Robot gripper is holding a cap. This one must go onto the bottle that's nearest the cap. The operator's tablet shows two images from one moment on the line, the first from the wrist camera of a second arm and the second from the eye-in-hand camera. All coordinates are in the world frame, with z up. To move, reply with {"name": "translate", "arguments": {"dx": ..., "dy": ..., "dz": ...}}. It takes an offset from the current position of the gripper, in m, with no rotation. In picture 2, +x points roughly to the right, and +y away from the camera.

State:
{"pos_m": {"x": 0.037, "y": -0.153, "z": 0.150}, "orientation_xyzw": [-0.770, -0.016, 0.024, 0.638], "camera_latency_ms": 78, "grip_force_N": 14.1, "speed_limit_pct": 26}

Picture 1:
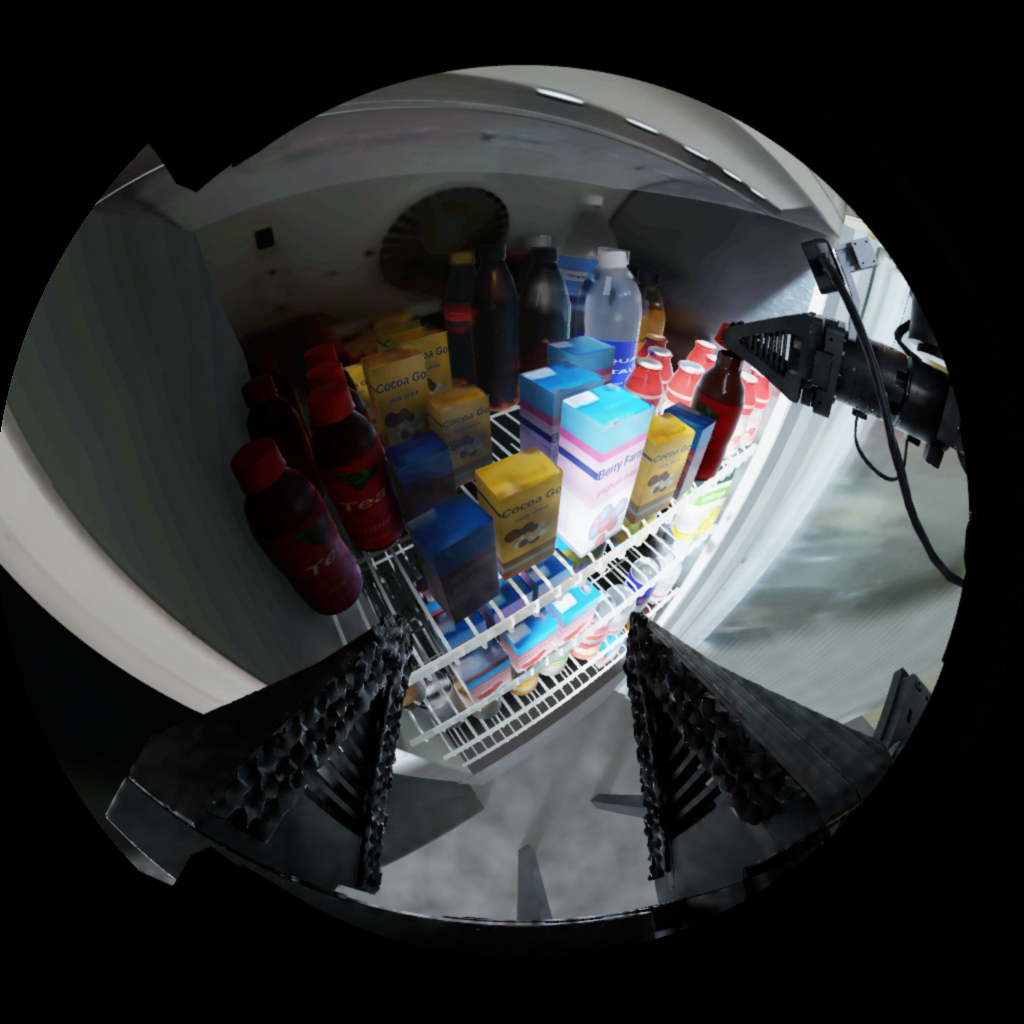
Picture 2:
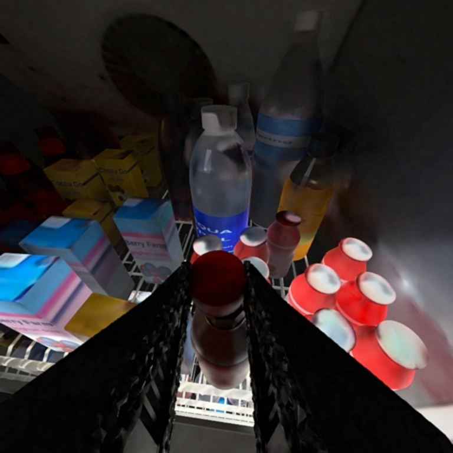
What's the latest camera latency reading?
78 ms
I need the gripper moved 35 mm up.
{"name": "translate", "arguments": {"dx": 0.000, "dy": 0.000, "dz": 0.035}}
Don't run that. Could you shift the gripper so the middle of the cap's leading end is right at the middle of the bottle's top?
{"name": "translate", "arguments": {"dx": 0.004, "dy": -0.002, "dz": -0.008}}
